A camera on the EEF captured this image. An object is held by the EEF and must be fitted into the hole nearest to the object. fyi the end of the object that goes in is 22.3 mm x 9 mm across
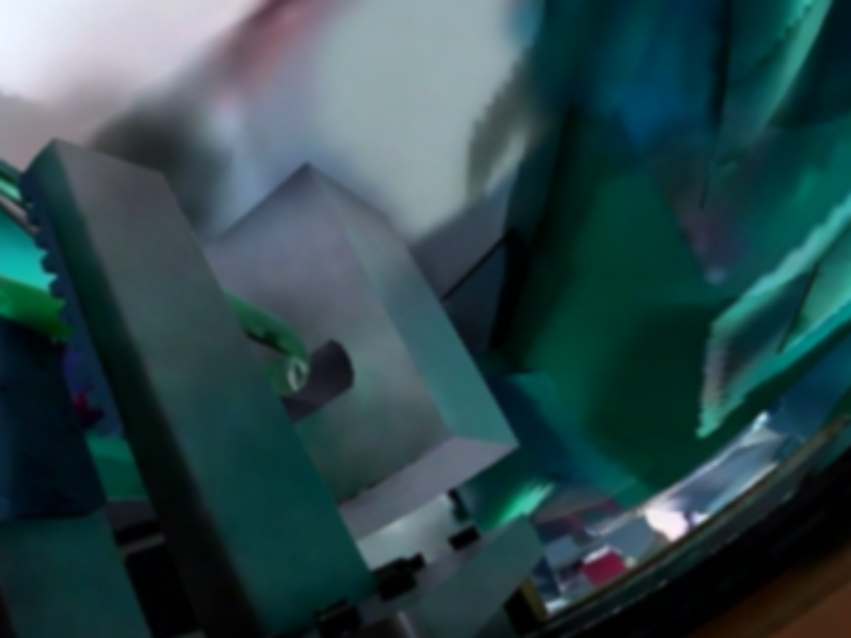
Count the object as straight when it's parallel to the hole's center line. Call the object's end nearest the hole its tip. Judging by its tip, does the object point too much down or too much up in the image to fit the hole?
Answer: down
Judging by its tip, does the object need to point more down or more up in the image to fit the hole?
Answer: up
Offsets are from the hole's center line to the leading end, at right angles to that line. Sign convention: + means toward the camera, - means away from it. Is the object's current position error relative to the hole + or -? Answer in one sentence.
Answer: The error is -.
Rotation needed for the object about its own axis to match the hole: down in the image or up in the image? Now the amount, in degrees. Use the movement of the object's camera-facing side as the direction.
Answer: 0°
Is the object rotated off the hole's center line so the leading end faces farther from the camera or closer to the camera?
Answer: closer
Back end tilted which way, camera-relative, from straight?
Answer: Away from the camera.
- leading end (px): [293, 374]
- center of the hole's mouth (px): [303, 388]
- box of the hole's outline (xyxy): [257, 340, 353, 434]
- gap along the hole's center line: 3.1 mm
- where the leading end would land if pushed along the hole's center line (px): [301, 376]
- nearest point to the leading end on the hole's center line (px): [295, 386]
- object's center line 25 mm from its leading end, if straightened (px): [222, 353]
